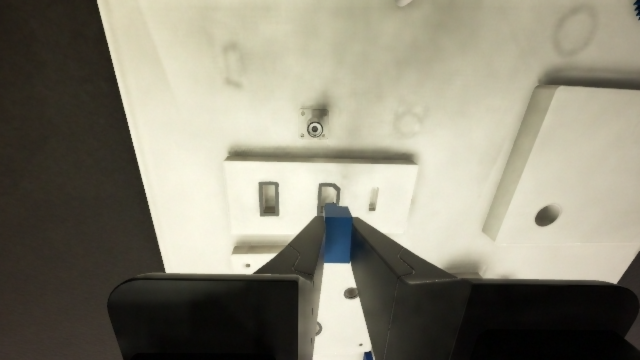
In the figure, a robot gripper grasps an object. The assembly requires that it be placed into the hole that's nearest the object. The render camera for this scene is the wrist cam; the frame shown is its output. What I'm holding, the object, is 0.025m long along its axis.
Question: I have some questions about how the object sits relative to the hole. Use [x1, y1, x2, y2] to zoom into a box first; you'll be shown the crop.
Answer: [260, 150, 410, 300]
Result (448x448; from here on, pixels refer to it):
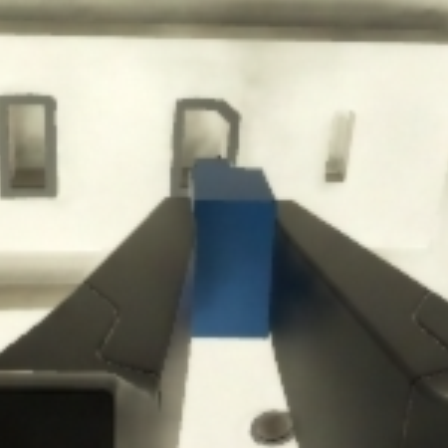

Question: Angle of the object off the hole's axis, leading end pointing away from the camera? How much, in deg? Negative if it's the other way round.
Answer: +12

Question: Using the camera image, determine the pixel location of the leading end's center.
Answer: [218, 205]

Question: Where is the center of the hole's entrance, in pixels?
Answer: [205, 149]

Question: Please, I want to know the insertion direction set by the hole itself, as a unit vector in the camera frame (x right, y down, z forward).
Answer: [-0.09, -0.39, 0.92]

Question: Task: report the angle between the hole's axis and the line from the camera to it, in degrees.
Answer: 29°

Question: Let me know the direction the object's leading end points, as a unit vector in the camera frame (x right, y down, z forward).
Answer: [-0.02, -0.21, 0.98]

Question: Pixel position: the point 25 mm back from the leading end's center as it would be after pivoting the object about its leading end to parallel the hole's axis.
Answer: [242, 299]

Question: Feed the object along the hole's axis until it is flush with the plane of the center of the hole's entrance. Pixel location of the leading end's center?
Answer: [201, 139]

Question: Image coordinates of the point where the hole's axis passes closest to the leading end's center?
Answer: [222, 216]
